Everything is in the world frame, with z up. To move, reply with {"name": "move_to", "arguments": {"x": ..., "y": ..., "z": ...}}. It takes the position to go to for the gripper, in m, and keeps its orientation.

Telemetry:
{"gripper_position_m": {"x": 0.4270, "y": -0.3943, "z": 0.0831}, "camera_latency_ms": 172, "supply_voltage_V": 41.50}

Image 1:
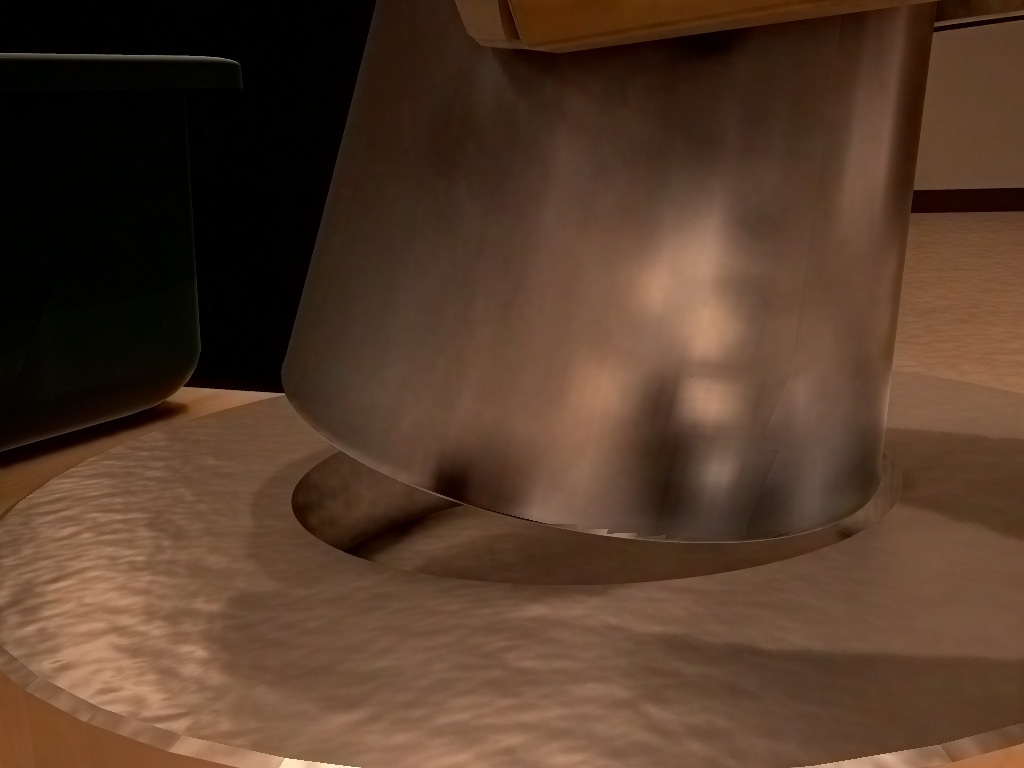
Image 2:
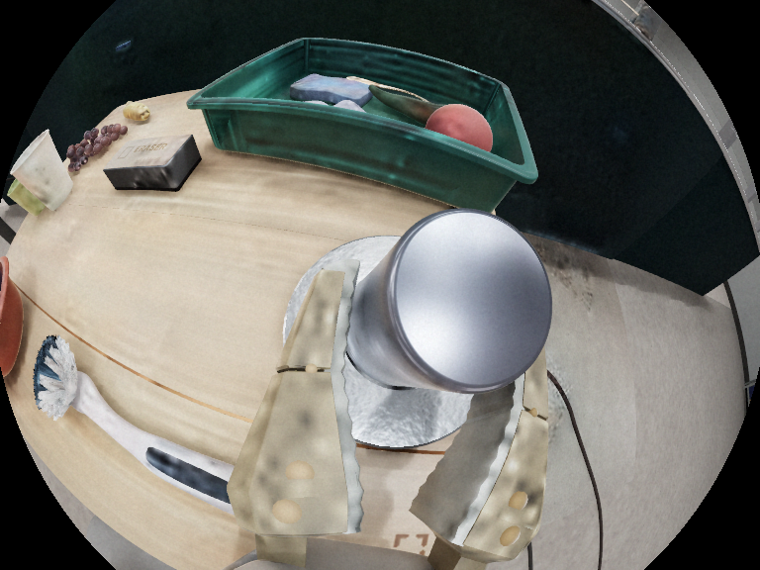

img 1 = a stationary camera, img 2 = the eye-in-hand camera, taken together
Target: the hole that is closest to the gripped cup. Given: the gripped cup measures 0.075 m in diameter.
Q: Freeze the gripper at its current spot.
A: {"name": "move_to", "arguments": {"x": 0.4270, "y": -0.3943, "z": 0.0831}}

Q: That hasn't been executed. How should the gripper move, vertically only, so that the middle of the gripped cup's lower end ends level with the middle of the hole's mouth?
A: {"name": "move_to", "arguments": {"x": 0.4270, "y": -0.3943, "z": 0.0747}}
